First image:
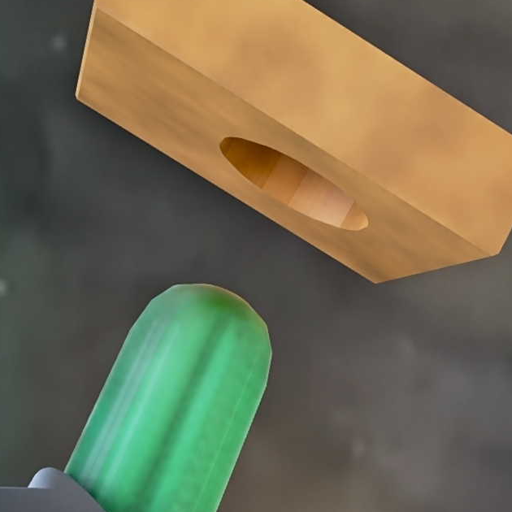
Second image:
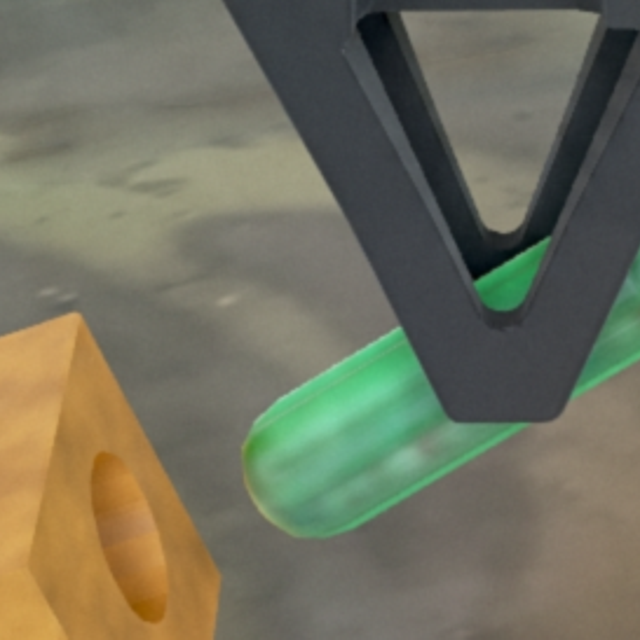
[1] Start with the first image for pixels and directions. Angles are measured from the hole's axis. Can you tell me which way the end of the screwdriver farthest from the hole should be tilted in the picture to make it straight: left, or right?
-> Left
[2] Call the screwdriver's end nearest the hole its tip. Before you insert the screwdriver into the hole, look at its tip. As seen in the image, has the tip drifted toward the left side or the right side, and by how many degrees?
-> The left side, 6 degrees
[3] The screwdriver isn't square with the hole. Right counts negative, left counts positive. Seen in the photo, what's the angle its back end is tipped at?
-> -6°
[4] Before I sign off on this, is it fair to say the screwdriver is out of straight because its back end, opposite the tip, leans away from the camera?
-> No
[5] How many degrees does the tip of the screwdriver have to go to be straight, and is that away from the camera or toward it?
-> 11°, toward the camera
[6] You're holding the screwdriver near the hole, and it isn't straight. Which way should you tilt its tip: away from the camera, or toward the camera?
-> toward
